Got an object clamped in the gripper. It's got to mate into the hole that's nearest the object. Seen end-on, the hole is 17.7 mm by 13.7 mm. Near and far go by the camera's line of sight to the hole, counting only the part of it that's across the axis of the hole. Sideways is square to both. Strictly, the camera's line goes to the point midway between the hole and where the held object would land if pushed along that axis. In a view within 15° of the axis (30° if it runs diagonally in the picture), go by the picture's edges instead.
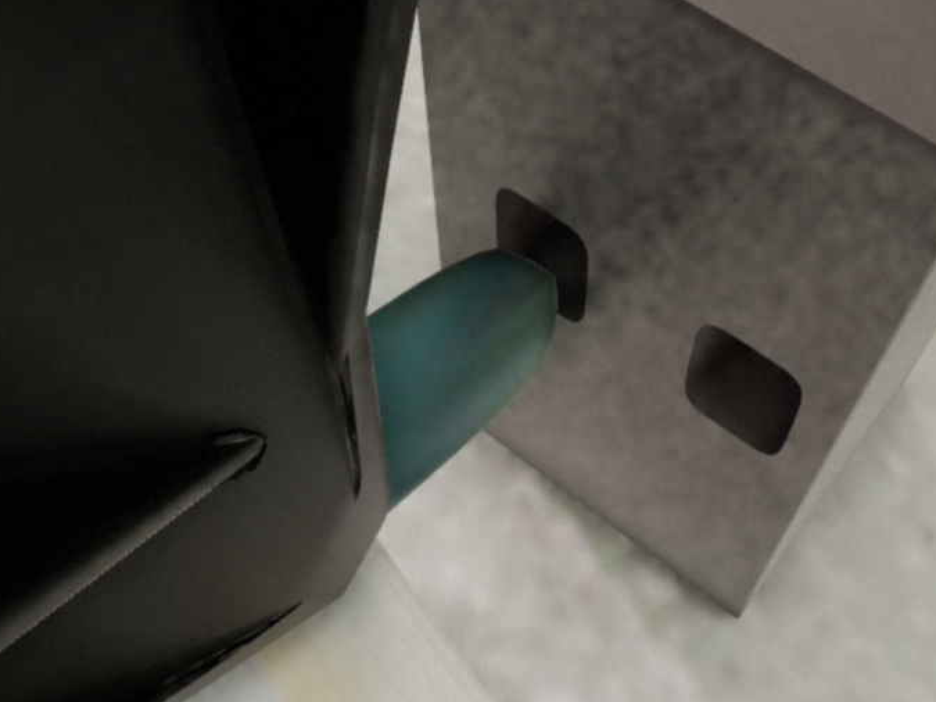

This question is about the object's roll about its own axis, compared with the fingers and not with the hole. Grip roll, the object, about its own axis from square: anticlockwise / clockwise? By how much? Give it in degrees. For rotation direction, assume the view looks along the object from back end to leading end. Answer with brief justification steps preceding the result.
Across its leading end, its midline runs from (508, 274) to (564, 306)
Square in the fingers, that would run from (508, 272) to (564, 308)
So it's rolled about 4° anticlockwise
So: anticlockwise, 4°
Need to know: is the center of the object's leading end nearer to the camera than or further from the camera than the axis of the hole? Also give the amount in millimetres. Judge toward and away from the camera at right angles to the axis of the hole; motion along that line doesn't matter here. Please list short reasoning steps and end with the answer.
Leading end at (536, 290), hole at (540, 257)
Gap along the axis ≈ 0.6 mm
Pushed straight in, it lands at (539, 287)
Its miss has a component of 21.3 px further from the camera
Scale that way ≈ 3.94 px/mm
Offset = 21.3 / 3.94 = 5.4 mm
So: further, 5.4 mm
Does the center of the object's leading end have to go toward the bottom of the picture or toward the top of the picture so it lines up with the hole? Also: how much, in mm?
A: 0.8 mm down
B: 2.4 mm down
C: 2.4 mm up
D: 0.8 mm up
C
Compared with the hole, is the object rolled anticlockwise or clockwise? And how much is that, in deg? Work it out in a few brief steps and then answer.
Across its leading end, its midline runs from (508, 274) to (564, 306)
Matched to the hole, that would run from (508, 271) to (564, 309)
So it's rolled about 7° anticlockwise
So: anticlockwise, 7°
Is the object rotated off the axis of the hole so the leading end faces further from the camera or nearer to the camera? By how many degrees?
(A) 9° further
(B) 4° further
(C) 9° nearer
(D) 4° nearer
A
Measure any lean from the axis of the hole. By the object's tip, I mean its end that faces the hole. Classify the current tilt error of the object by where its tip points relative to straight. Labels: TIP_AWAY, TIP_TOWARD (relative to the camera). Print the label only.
TIP_AWAY
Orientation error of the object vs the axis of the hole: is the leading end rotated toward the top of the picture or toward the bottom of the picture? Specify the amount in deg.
down, 5°
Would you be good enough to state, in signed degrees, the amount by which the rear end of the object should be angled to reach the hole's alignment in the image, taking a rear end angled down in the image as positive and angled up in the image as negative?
+5°
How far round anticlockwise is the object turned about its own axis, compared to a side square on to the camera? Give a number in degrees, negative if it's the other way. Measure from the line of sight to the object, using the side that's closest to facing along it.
34
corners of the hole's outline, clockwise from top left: (495, 177), (591, 241), (582, 331), (496, 271)
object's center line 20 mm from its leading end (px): (419, 382)
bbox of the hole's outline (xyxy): [495, 177, 591, 331]
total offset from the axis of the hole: 5.9 mm
